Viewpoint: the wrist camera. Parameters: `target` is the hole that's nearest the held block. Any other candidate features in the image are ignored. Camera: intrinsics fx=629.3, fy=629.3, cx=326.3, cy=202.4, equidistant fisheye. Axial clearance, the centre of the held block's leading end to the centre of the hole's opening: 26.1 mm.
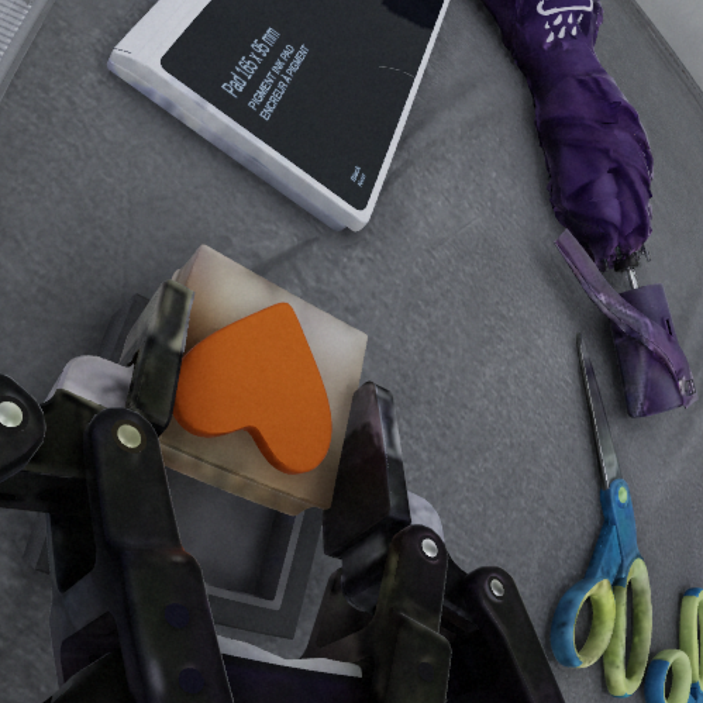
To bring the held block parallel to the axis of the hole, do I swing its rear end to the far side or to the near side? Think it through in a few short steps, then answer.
Leading end at [230, 395]
20 mm back along its center line: [270, 374]
If it were straight, that would be at [267, 383]
The difference has a component of 4.5 px to the far side
At about 3.94 px/mm, that's 4.5 / 3.94 = 1.1 mm
Its rear end leans asin(1.1 / 20) = 3° that way, so its leading end points to the near side
Answer: near side
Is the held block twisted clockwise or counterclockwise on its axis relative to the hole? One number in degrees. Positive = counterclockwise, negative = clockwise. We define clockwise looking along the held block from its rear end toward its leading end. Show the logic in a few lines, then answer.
Across its leading end, its midline runs from [141, 350] to [312, 432]
Matched to the hole, that would run from [139, 354] to [313, 428]
So it's rolled about 3° clockwise
Answer: -3
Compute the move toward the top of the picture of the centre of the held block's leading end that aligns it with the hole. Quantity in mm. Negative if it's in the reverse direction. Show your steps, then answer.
Leading end at [230, 395], hole at [216, 498]
Gap along the axis ≈ 26.1 mm
Pushed straight in, it lands at [193, 406]
Its miss has a component of 94.8 px toward the top of the picture
Scale that way ≈ 3.46 px/mm
Offset = 94.8 / 3.46 = 27.4 mm
Answer: -27.4
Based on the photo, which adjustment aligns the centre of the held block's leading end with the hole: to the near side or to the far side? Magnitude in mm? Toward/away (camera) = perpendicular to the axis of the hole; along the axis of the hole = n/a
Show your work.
Leading end at [230, 395], hole at [216, 498]
Gap along the axis ≈ 26.1 mm
Pushed straight in, it lands at [193, 406]
Its miss has a component of 10.4 px to the near side
Scale that way ≈ 3.26 px/mm
Offset = 10.4 / 3.26 = 3.2 mm
Answer: 3.2 mm to the far side
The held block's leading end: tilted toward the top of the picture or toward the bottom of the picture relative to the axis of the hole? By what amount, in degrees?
6° down
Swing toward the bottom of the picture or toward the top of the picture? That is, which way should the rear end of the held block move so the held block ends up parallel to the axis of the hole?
down
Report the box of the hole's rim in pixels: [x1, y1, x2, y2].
[103, 385, 313, 601]
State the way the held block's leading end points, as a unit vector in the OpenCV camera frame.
[-0.56, 0.47, 0.68]
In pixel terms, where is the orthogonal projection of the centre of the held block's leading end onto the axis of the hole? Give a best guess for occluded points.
[257, 500]
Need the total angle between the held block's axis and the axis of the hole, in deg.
7
